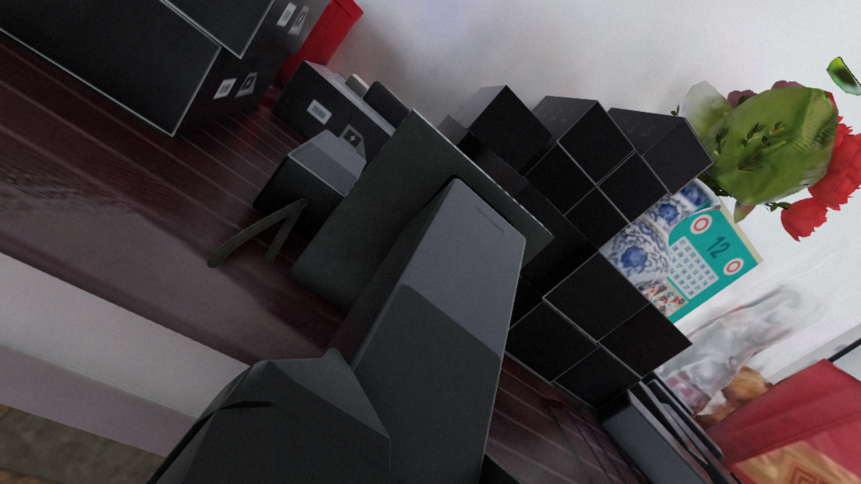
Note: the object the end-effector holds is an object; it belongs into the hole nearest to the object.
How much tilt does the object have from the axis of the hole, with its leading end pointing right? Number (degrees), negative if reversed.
26
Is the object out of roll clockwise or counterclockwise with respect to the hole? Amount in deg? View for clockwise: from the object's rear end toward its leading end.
1 degree counterclockwise
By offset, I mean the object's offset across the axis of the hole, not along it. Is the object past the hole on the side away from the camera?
No
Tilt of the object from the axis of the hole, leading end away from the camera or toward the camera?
toward
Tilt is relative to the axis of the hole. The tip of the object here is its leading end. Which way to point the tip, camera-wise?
Away from the camera.
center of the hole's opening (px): [457, 230]
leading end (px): [463, 230]
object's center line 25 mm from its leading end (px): [450, 260]
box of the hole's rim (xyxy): [398, 172, 516, 281]
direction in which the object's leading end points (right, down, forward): [0.33, -0.63, 0.70]
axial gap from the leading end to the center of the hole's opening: 15 mm
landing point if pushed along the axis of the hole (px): [460, 221]
